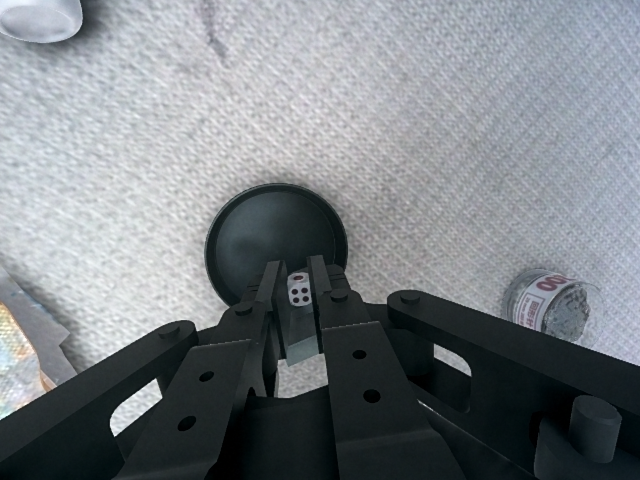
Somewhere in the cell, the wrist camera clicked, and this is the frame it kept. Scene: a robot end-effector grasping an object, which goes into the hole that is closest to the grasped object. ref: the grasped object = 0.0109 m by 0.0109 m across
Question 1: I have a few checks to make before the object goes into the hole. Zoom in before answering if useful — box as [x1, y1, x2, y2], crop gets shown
[250, 240, 350, 340]
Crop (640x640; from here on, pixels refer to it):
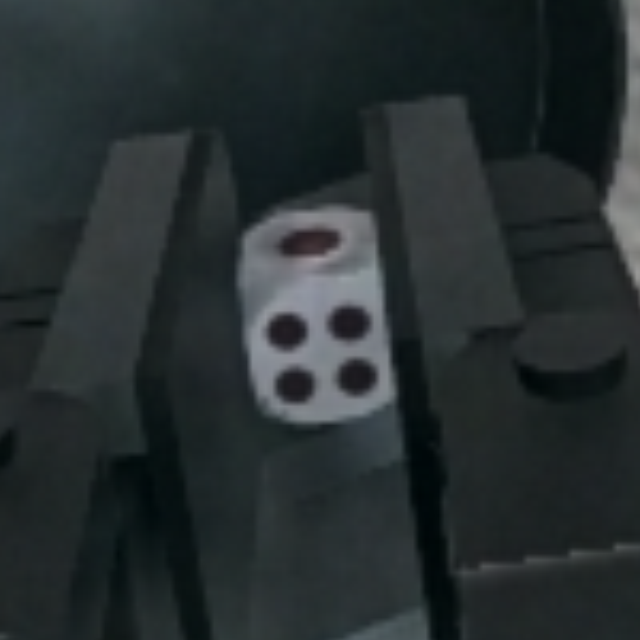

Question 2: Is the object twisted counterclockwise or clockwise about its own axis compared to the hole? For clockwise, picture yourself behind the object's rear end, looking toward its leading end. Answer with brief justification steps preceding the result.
Across its leading end, its midline runs from [252, 392] to [408, 370]
Matched to the hole, that would run from [254, 401] to [405, 362]
So it's rolled about 13° clockwise
Final answer: Clockwise

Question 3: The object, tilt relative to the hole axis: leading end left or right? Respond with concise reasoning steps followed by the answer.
Leading end at [330, 381]
10 mm back along its center line: [312, 255]
If it were straight, that would be at [295, 271]
The difference has a component of 21.1 px right
At about 14.92 px/mm, that's 21.1 / 14.92 = 1.4 mm
Its rear end leans asin(1.4 / 10) = 8° that way, so its leading end points left
Final answer: Left

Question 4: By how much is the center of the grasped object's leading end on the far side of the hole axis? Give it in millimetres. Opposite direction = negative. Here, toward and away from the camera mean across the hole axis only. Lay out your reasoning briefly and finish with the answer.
Leading end at [330, 381], hole at [343, 413]
Gap along the axis ≈ 3.0 mm
Pushed straight in, it lands at [340, 412]
Its miss has a component of 1.9 px away from the camera
Scale that way ≈ 9.56 px/mm
Offset = 1.9 / 9.56 = 0.2 mm
Final answer: 0.2
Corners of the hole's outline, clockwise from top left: [238, 391], [401, 327], [455, 436], [279, 507]
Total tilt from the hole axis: 12 degrees
